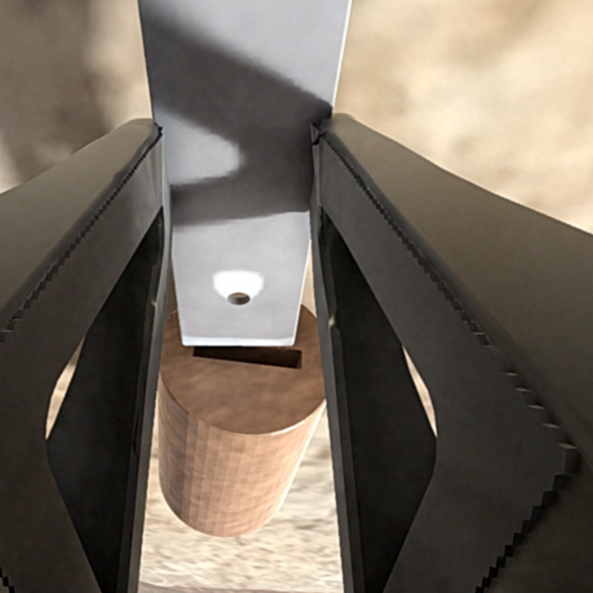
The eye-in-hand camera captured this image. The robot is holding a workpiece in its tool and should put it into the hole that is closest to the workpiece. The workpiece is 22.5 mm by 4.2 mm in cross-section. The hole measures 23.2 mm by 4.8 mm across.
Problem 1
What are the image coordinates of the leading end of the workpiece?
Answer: [237, 337]
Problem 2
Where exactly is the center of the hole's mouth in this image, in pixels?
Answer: [247, 353]
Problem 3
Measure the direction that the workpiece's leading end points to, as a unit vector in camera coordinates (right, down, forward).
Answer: [0.02, 0.53, 0.85]
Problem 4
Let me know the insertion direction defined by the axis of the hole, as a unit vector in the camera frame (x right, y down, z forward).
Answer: [-0.06, 0.58, 0.81]
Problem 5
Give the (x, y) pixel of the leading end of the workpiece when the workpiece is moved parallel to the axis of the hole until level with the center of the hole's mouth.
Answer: [235, 352]
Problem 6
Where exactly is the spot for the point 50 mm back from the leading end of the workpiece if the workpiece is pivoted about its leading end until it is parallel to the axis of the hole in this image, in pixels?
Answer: [270, 142]
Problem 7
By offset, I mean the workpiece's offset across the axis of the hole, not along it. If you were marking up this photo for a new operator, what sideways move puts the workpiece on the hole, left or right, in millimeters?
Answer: Right, 3 mm
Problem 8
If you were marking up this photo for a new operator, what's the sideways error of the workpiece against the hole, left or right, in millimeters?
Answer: Left, 3 mm
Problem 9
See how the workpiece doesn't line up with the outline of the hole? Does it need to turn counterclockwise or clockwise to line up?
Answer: clockwise
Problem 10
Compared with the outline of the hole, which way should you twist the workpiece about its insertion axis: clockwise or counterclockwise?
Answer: Twist it clockwise.
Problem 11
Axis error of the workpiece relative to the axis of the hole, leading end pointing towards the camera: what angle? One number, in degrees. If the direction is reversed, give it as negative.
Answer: -5
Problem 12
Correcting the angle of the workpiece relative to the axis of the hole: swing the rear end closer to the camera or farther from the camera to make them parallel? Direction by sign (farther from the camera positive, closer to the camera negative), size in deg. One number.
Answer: 5
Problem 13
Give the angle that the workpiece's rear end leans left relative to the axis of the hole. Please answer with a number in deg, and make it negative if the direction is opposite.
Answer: 4
